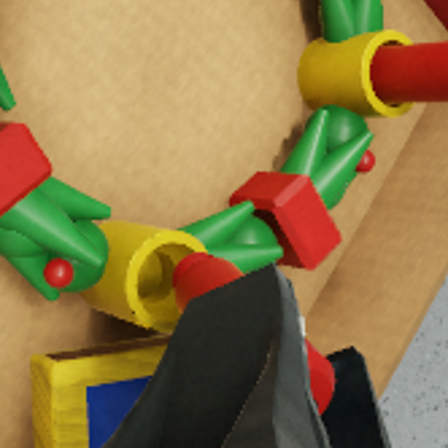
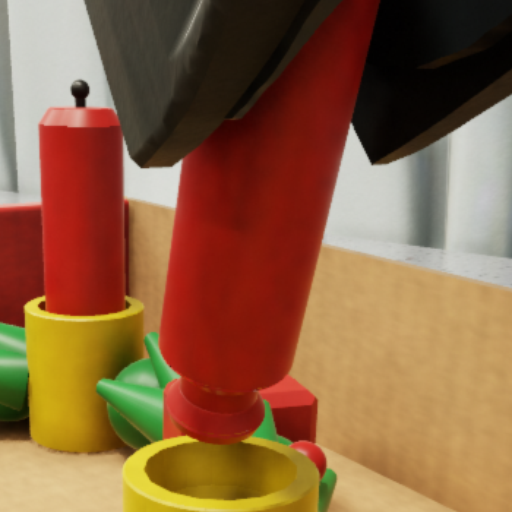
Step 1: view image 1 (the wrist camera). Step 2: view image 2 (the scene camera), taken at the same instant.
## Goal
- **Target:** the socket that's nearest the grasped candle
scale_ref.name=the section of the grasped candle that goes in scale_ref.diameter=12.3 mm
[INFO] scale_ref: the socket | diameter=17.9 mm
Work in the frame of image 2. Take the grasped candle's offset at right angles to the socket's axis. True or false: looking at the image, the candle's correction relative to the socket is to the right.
True

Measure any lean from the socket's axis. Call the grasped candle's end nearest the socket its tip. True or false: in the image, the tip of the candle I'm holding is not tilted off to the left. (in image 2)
False

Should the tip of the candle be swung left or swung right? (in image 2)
It should be swung right.

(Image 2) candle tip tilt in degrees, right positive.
-7

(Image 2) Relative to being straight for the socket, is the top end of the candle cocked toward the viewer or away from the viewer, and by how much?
Toward the viewer, 18°

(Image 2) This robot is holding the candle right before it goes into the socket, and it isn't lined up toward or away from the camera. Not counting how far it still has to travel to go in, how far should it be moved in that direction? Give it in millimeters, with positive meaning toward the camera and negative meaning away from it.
+3.8 mm

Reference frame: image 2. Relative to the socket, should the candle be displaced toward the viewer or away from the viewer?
Toward the viewer
